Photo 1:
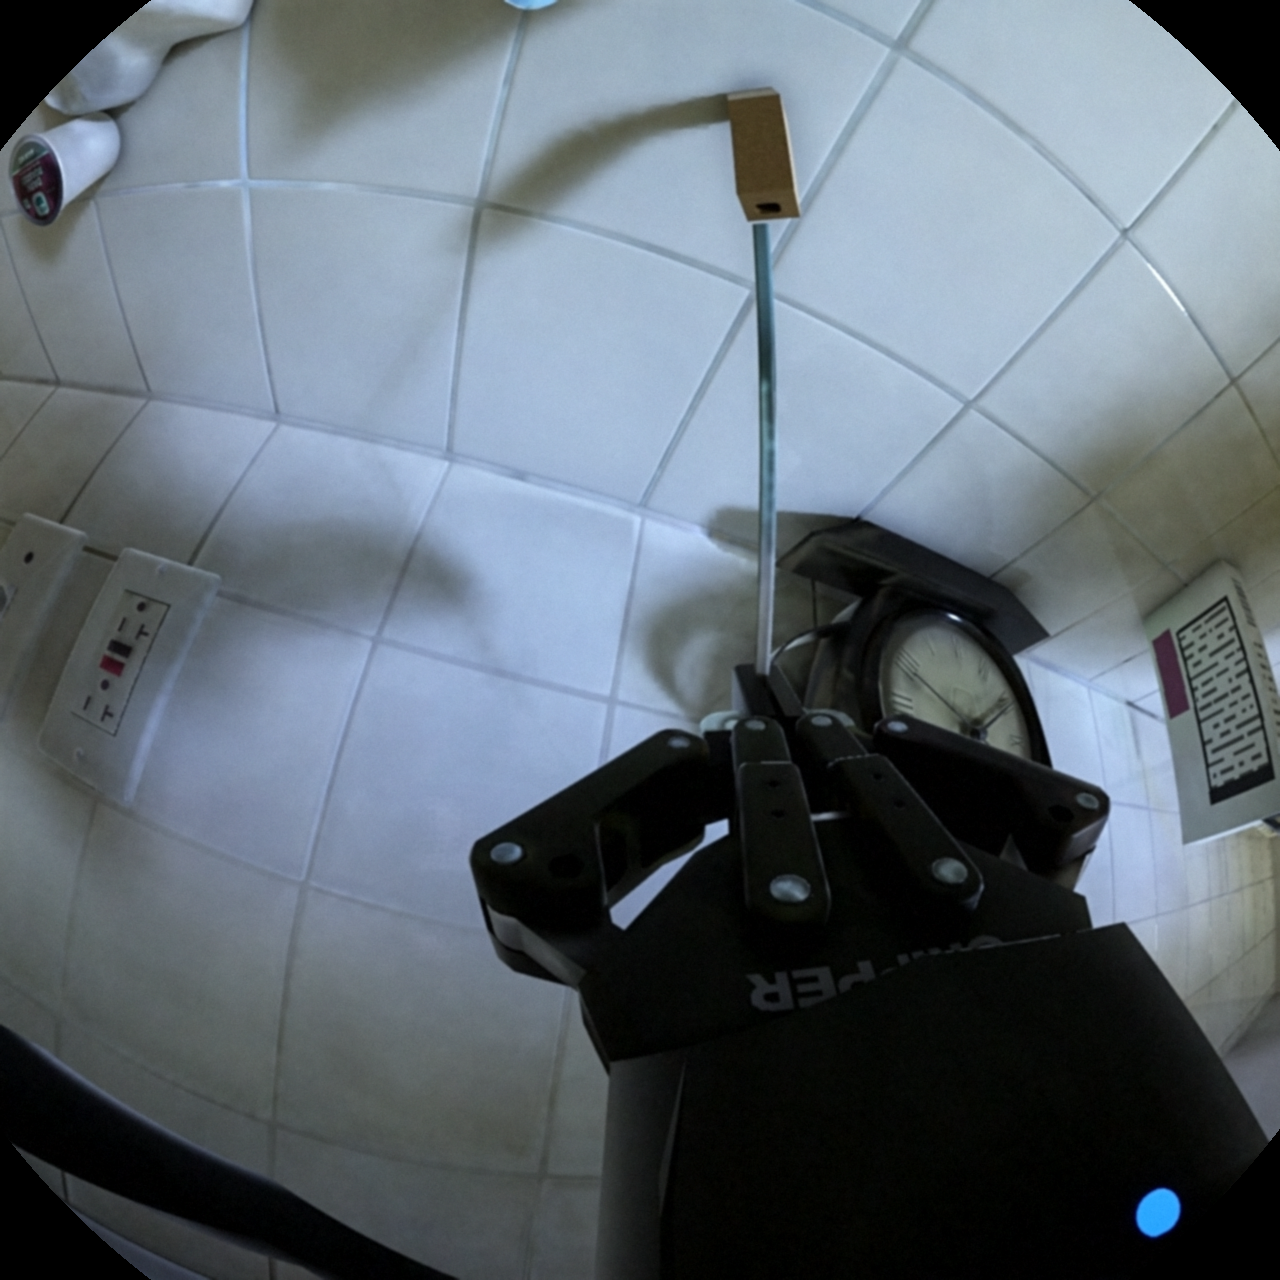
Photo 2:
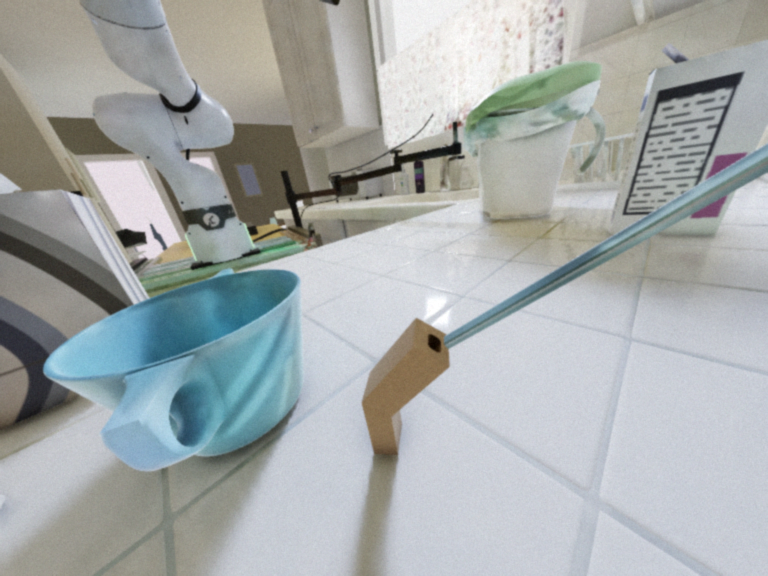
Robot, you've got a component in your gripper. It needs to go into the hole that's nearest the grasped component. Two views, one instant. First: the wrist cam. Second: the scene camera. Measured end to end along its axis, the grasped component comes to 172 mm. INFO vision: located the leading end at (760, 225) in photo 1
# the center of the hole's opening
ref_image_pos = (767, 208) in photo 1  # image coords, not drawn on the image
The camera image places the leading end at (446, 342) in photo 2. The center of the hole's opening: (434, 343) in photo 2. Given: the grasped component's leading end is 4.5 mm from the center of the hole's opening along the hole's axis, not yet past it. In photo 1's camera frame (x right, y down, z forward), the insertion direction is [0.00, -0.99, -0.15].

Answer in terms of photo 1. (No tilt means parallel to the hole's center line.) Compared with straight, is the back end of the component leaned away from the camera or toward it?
Away from the camera
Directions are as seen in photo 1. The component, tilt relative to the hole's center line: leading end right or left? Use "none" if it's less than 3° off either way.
none
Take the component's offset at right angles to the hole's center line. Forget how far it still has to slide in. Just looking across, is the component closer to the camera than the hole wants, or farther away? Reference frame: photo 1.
farther away
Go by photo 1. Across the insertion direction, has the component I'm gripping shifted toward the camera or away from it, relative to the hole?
It has shifted away from the camera.
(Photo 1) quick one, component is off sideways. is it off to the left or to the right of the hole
to the left
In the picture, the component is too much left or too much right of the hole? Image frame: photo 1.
Too much left
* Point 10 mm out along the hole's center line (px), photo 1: (770, 238)
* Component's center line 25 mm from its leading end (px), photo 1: (765, 311)
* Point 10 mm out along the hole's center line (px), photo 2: (453, 324)
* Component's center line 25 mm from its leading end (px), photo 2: (521, 299)
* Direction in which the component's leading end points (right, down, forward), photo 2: [-0.63, 0.57, 0.53]
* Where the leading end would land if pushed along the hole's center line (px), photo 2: (438, 350)
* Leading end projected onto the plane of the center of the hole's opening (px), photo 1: (759, 212)
